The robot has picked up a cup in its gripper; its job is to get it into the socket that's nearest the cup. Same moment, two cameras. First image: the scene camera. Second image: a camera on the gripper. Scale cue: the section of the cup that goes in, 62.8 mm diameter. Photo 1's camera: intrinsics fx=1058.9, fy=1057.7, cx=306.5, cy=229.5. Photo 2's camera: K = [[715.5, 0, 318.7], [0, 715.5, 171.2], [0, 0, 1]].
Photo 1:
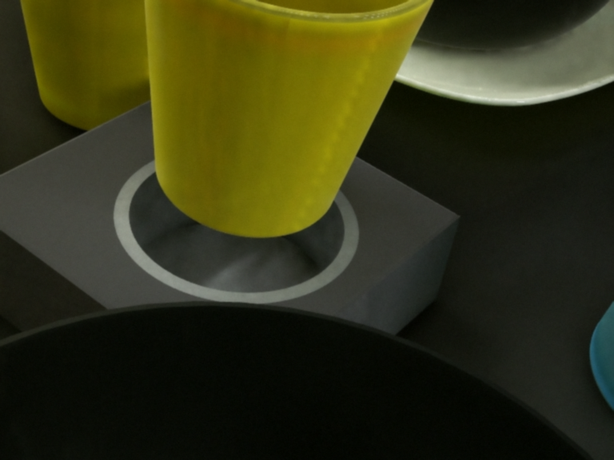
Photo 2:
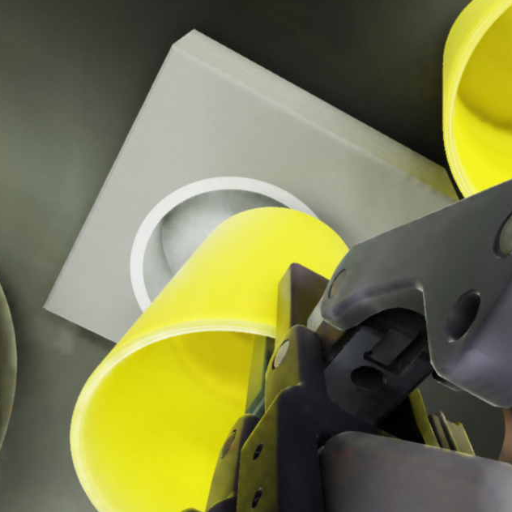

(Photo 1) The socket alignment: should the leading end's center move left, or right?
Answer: left

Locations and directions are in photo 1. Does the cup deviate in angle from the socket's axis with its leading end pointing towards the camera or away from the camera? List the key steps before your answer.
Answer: If it were straight, the cup would be seen about 53° from end-on
It's seen about 50° from end-on
Its back end leans 53 - 50 = 3° towards the camera, so its leading end points away from the camera
So: away

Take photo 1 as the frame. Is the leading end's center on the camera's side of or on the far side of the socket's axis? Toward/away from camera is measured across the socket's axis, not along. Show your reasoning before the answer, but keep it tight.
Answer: Photo 1: leading end at (245, 177), socket at (238, 217)
Photo 2: leading end at (276, 278), socket at (234, 275)
Let g be the gap along the axis, d the offset away from photo 1's camera, and s the offset to the right in photo 1
s ≈ 0.8 mm
In photo 1 it looks 12.5 mm out along the axis: 0.77 g + 0.64 d = 12.5
In photo 2 it looks 13.9 mm across the axis (right is positive): 0.91 d + 0.41 s = 13.9
Solving: g = 3.8 mm, d = 14.9 mm
So: far side

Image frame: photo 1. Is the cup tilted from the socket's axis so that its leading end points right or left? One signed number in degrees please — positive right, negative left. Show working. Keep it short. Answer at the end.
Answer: Leading end at (245, 177)
50 mm back along its center line: (273, 40)
If it were straight, that would be at (263, 33)
The difference has a component of 10.6 px right
At about 3.67 px/mm, that's 10.6 / 3.67 = 2.9 mm
Its back end leans asin(2.9 / 50) = 3° that way, so its leading end points left
So: -3

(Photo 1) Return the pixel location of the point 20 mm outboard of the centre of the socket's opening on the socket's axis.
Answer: (244, 163)

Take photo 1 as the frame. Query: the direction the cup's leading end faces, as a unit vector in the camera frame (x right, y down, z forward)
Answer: [-0.19, 0.72, 0.67]

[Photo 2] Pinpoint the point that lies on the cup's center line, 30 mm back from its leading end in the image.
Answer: (264, 330)

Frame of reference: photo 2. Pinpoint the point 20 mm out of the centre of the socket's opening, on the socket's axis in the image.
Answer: (226, 304)

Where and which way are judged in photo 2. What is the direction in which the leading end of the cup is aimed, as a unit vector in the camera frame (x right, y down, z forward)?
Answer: [0.07, -0.38, 0.92]

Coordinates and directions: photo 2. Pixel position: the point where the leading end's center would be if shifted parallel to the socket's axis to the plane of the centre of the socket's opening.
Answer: (277, 272)

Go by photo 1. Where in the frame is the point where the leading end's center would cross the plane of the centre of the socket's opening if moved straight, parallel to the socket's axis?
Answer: (244, 187)
